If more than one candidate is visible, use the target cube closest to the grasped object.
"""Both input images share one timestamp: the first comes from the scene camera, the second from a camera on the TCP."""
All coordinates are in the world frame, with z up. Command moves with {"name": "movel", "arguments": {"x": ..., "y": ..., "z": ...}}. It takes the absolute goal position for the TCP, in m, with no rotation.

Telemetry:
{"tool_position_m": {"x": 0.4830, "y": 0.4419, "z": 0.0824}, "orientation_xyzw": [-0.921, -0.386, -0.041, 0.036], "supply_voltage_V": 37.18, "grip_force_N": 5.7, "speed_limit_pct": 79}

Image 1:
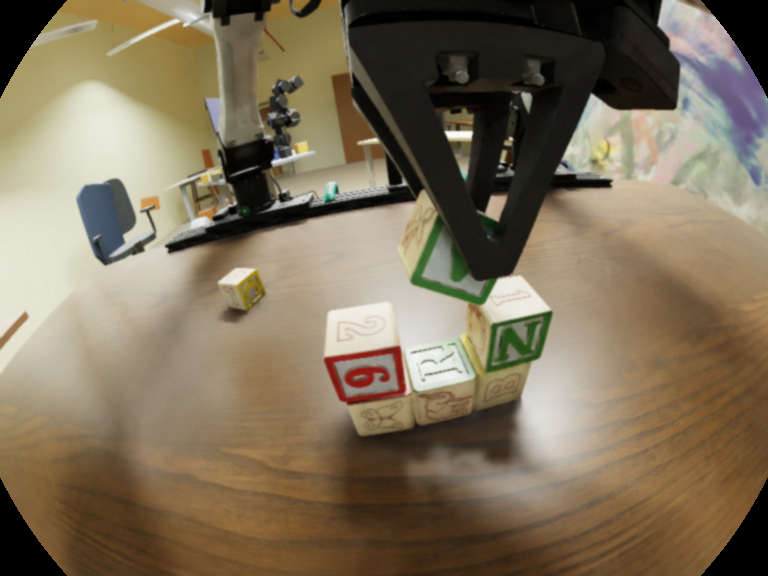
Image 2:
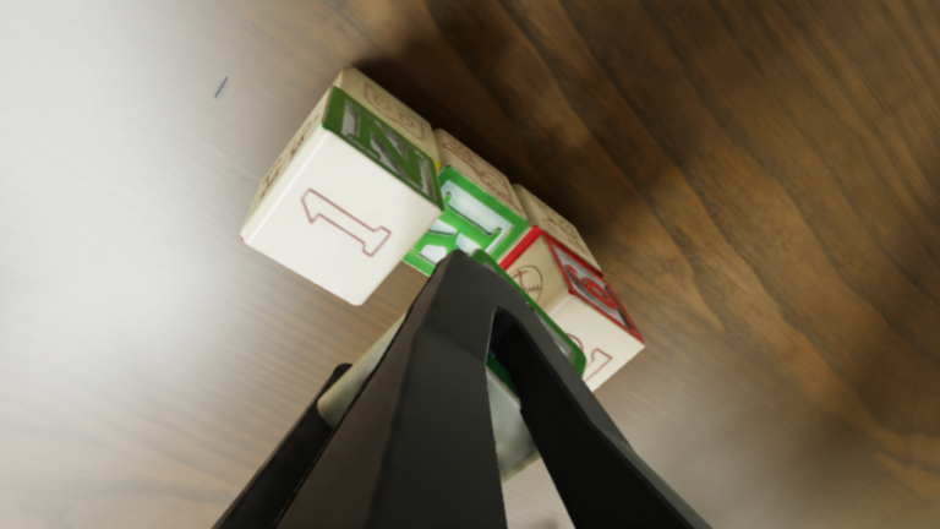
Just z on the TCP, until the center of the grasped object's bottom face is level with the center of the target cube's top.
{"name": "movel", "arguments": {"x": 0.4830, "y": 0.4419, "z": 0.0357}}
